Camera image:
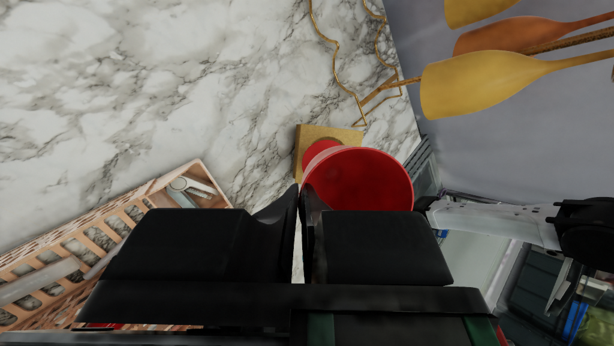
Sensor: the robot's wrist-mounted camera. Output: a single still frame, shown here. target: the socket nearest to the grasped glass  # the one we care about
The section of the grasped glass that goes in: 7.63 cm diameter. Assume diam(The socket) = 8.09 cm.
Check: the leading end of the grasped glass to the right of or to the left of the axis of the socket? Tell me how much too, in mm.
Left, 10 mm
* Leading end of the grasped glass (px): (325, 164)
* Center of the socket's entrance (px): (327, 158)
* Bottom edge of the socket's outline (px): (326, 179)
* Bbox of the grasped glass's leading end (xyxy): [301, 139, 349, 187]
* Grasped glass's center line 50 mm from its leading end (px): (330, 171)
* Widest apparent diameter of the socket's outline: 44 px
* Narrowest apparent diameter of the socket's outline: 42 px
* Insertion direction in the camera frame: [-0.03, -0.23, 0.97]
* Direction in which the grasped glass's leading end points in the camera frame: [-0.04, -0.23, 0.97]
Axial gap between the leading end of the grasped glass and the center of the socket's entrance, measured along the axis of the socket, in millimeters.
Can't tell exactly from nearly end-on: roughly 32 to 68 mm. A look from the side would help.
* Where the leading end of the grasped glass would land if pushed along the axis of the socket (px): (322, 158)
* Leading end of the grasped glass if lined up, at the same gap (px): (331, 163)
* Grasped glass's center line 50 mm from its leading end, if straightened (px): (330, 170)
